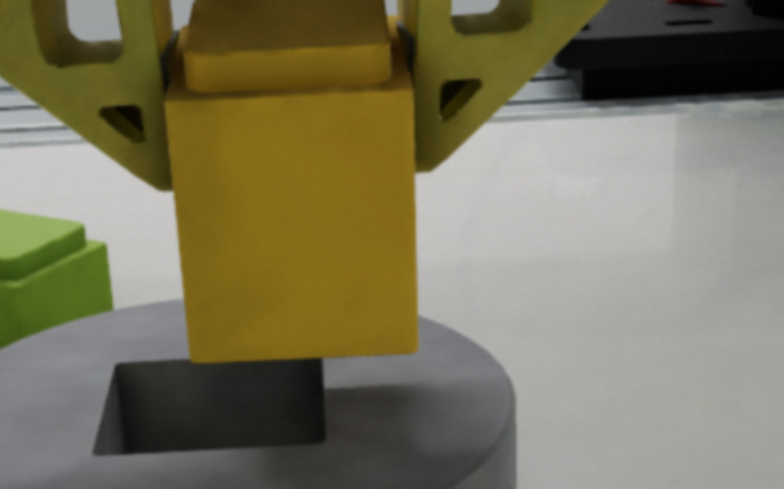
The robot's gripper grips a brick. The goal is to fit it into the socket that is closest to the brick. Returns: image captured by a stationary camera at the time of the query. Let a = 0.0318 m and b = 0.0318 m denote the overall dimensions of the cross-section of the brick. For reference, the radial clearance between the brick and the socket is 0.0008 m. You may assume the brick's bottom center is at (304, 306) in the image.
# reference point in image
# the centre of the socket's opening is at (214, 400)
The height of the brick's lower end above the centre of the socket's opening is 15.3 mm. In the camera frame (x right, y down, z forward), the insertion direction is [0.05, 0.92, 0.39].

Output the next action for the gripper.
Tilt the brick's back end 6° away from the camera, pivoting on its bottom. Shift the brick 14.5 mm left and 2.9 mm away from the camera. Then guide it straight in.
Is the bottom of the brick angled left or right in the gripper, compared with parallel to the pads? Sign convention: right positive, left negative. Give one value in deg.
-1
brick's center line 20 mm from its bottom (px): (296, 180)
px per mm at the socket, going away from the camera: 2.8
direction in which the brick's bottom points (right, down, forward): [0.05, 0.88, 0.48]
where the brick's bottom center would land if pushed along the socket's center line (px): (310, 401)
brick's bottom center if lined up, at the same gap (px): (205, 306)
